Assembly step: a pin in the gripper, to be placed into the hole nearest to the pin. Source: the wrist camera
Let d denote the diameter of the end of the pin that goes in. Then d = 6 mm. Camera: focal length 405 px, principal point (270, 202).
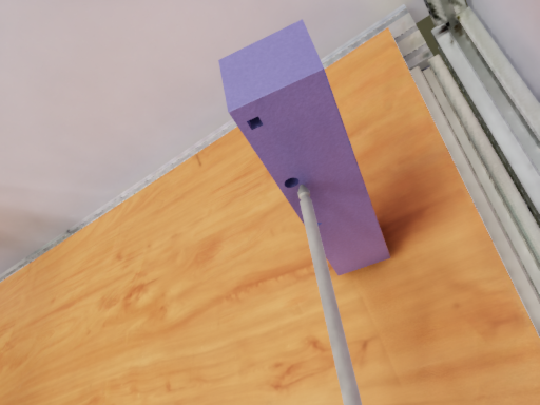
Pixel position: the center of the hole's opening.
(291, 182)
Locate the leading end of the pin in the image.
(302, 185)
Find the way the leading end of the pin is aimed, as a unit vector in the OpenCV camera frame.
[-0.11, -0.72, 0.68]
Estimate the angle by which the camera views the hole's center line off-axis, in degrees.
52
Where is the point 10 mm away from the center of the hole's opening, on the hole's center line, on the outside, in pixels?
(295, 198)
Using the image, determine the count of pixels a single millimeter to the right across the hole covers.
2.0
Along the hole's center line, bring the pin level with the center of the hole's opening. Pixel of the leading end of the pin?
(301, 185)
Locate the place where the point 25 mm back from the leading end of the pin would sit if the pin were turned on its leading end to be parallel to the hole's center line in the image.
(314, 225)
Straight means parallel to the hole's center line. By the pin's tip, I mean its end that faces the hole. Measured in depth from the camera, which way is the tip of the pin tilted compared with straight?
Away from the camera
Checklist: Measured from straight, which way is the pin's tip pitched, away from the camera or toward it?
The tip is pitched 7° away from the camera.
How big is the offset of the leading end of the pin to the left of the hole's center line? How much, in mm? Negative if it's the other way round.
-5
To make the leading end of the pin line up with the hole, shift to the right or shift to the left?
left
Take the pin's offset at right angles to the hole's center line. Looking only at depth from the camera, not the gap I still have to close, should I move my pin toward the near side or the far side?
Toward the near side.
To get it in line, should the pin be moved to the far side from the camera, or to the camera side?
To the camera side, 4 mm.
